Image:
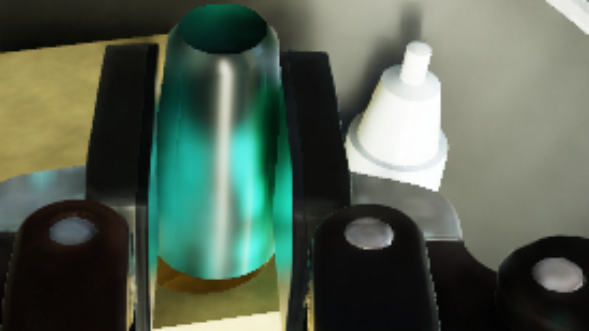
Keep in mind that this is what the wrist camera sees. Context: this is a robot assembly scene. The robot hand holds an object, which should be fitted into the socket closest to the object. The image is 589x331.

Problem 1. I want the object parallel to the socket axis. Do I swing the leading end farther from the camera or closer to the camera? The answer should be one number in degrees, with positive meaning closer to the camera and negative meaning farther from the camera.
+0.5
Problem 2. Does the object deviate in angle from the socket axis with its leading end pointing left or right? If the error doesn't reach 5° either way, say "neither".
neither
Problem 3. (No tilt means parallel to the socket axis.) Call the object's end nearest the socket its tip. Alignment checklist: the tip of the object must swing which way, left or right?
right
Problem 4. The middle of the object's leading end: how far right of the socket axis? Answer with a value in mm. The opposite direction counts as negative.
+1.8
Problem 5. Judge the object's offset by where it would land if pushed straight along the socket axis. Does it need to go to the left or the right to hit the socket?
left
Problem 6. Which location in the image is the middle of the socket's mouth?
(203, 241)
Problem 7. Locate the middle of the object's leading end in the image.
(215, 231)
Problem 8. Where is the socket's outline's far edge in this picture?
(201, 193)
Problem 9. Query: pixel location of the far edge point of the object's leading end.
(213, 186)
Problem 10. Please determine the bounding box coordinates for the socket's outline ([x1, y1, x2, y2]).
[133, 194, 274, 293]
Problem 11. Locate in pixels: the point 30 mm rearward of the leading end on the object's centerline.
(216, 54)
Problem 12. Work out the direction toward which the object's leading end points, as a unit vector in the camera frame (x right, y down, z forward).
[-0.01, 0.86, 0.51]
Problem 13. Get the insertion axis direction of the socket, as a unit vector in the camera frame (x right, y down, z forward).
[0.02, 0.87, 0.50]
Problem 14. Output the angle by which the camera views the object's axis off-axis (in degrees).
46.2°
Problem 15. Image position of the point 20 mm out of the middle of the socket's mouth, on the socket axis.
(197, 127)
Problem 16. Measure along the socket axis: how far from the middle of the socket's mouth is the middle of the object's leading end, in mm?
1.9 mm
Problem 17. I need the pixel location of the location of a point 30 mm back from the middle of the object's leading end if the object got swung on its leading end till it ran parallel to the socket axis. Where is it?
(208, 53)
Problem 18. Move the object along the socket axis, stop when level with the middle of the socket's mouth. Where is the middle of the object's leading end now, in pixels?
(216, 241)
